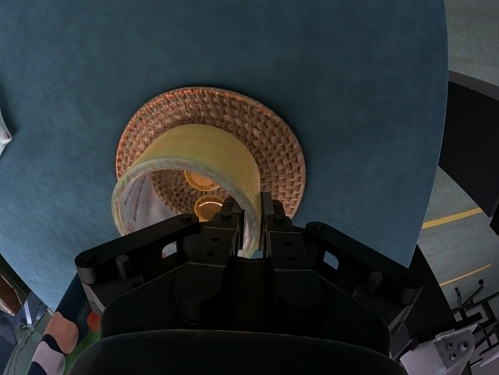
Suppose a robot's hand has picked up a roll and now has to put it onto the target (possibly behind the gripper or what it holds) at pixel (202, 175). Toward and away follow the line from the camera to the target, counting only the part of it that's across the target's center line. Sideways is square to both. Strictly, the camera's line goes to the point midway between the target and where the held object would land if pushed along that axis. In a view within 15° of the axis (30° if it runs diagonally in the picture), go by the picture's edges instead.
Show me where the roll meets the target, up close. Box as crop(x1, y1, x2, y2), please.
crop(120, 90, 300, 270)
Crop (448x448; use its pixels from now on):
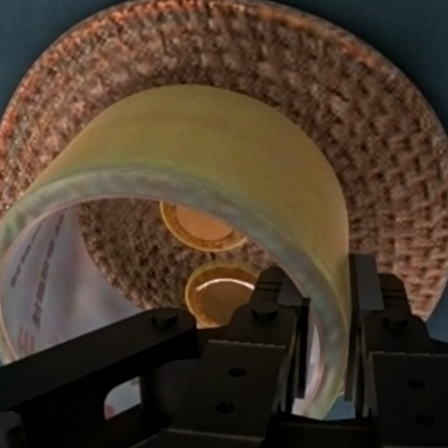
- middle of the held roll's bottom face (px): x=197, y=229
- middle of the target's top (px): x=206, y=214
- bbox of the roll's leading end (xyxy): [59, 85, 348, 343]
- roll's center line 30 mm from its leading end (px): x=173, y=289
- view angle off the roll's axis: 34°
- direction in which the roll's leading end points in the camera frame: [0.04, -0.53, 0.85]
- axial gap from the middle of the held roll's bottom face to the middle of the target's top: 2 mm
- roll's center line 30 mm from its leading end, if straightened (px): x=173, y=289
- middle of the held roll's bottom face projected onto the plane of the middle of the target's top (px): x=198, y=226

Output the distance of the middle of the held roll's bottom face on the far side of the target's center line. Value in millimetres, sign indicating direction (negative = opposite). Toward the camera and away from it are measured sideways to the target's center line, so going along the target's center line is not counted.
5

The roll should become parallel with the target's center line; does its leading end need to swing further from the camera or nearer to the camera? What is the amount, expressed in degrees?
0°
